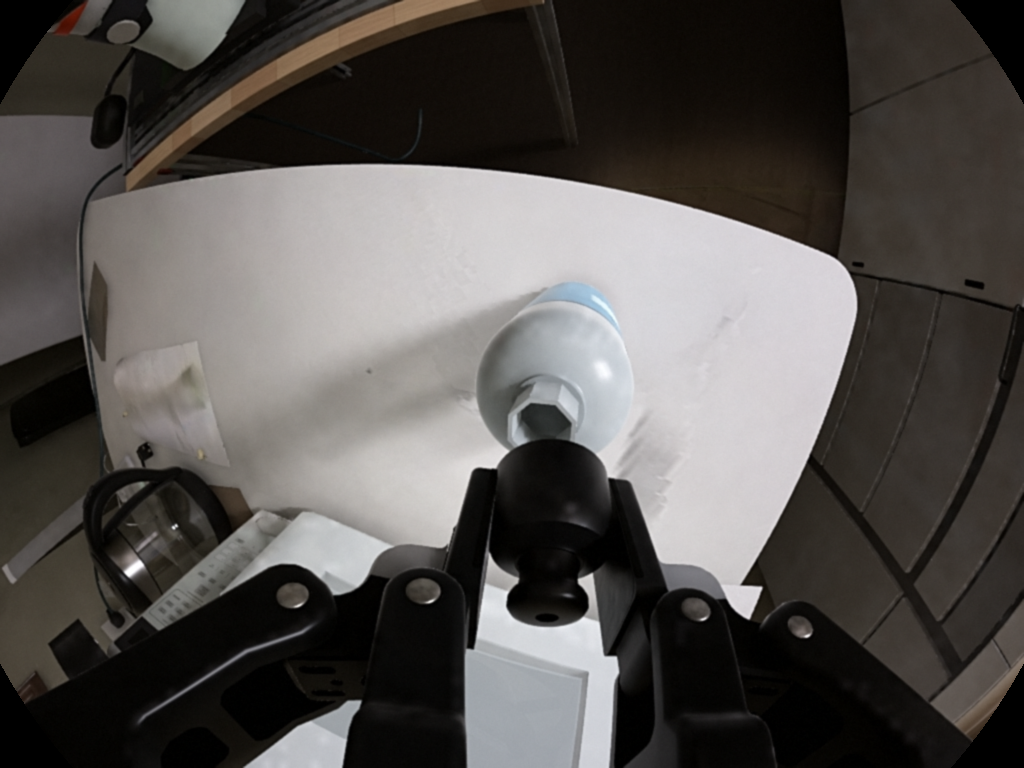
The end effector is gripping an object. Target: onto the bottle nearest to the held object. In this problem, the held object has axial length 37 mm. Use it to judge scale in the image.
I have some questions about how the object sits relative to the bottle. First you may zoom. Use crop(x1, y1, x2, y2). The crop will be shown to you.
crop(360, 310, 720, 670)
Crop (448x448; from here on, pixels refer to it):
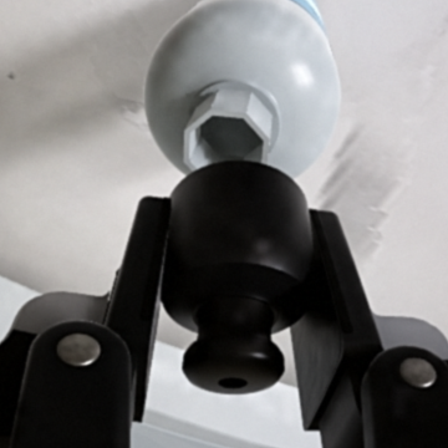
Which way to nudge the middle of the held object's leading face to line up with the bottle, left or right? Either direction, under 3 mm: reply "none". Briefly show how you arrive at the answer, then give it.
Leading end at [237, 209], bottle at [225, 150]
Gap along the axis ≈ 27.2 mm
Pushed straight on, it lands at [249, 151]
Its miss has a component of 23.1 px right
Scale that way ≈ 4.06 px/mm
Offset = 23.1 / 4.06 = 5.7 mm
Final answer: left
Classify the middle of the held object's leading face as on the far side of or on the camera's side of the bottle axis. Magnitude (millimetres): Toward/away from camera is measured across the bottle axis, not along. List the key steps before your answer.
Leading end at [237, 209], bottle at [225, 150]
Gap along the axis ≈ 27.2 mm
Pushed straight on, it lands at [249, 151]
Its miss has a component of 5.4 px towards the camera
Scale that way ≈ 3.65 px/mm
Offset = 5.4 / 3.65 = 1.5 mm
Final answer: camera's side, 1.5 mm
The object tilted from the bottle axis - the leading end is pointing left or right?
left
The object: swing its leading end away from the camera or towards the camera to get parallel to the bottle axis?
away
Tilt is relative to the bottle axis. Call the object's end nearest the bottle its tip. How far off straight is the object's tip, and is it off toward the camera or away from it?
13°, toward the camera
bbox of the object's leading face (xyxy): [167, 156, 307, 253]
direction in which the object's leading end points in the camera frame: [0.08, -0.55, 0.83]
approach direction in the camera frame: [0.19, -0.32, 0.93]
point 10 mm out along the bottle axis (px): [220, 169]
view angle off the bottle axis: 26 deg
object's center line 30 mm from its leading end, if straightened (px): [214, 315]
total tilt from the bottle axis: 16 deg
